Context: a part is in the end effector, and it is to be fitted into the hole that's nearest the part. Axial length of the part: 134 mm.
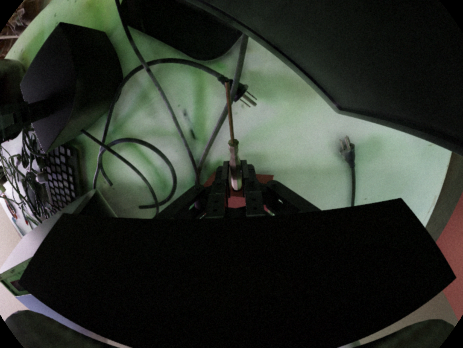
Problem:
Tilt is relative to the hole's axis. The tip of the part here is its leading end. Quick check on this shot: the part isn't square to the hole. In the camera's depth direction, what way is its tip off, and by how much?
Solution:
Away from the camera, 28.7°

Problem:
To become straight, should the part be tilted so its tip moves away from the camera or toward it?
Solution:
It should be tilted so its tip moves toward the camera.
